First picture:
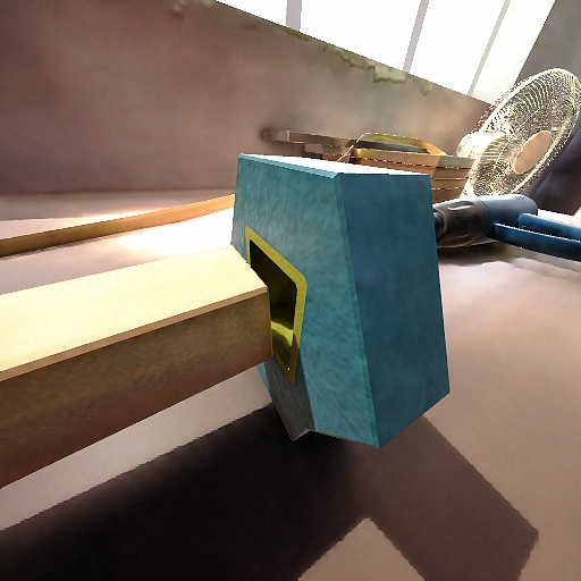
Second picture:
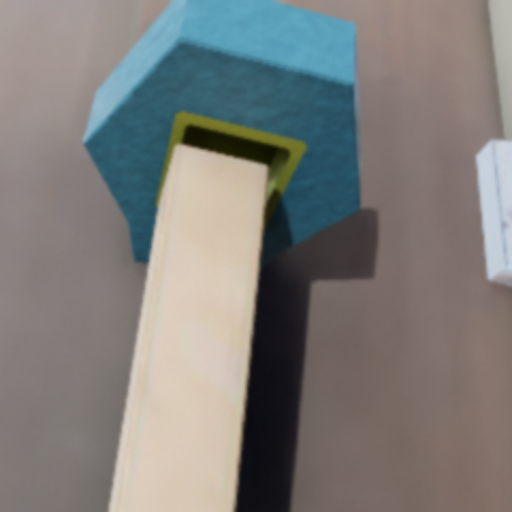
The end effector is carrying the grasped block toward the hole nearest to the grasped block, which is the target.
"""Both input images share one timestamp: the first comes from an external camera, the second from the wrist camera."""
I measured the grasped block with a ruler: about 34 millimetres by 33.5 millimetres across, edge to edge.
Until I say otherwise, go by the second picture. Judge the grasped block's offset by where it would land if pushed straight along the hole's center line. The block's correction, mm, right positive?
4.6 mm
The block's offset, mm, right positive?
-4.6 mm
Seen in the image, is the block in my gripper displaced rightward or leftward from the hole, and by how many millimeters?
Leftward, 4.6 mm
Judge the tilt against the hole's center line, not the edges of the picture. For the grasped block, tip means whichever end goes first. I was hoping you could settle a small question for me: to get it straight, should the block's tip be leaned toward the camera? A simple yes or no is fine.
No
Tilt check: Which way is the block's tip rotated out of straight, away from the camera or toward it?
The tip is rotated 5° toward the camera.
